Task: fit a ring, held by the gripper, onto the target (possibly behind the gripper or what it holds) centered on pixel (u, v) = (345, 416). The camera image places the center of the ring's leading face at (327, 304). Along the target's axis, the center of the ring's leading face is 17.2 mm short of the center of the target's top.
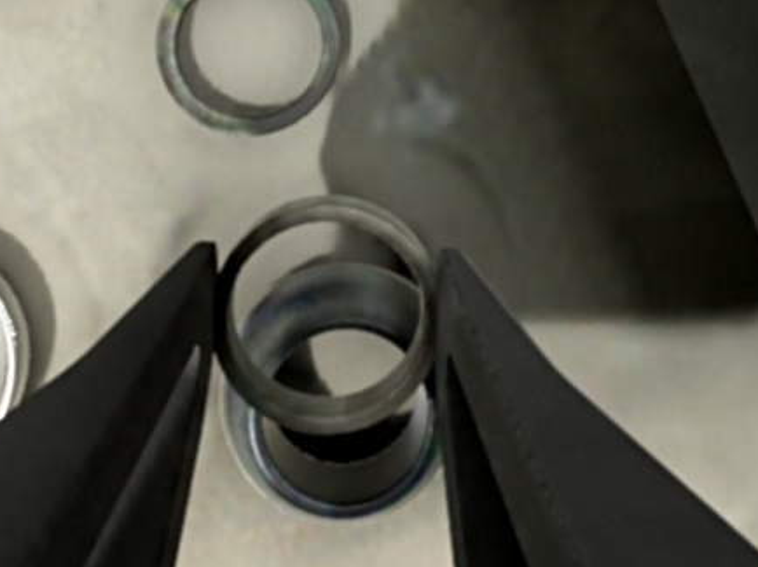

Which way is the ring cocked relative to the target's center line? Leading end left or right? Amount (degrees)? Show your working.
Leading end at (327, 304)
10 mm back along its center line: (325, 332)
If it were straight, that would be at (327, 324)
The difference has a component of 2.7 px left
At about 6.96 px/mm, that's 2.7 / 6.96 = 0.4 mm
Its tail end leans asin(0.4 / 10) = 2° that way, so its leading end points right
Final answer: Right, 2°
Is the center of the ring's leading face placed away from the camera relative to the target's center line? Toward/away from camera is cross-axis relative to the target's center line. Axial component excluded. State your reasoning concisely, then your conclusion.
Leading end at (327, 304), target at (345, 416)
Gap along the axis ≈ 17.2 mm
Pushed straight on, it lands at (327, 276)
Its miss has a component of 141.3 px toward the camera
Scale that way ≈ 5.69 px/mm
Offset = 141.3 / 5.69 = 24.8 mm
Final answer: No
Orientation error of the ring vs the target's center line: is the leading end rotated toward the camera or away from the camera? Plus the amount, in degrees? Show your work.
If it were straight, the ring would be seen about 16° from end-on
It's seen about 23° from end-on
Its tail end leans 23 - 16 = 7° away from the camera, so its leading end points toward the camera
Final answer: Toward, 7°
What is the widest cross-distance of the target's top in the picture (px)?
213 px
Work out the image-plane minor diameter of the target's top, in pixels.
201 px
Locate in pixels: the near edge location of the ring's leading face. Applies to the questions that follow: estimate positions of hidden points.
(321, 194)
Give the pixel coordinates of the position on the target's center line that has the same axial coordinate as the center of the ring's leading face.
(349, 466)
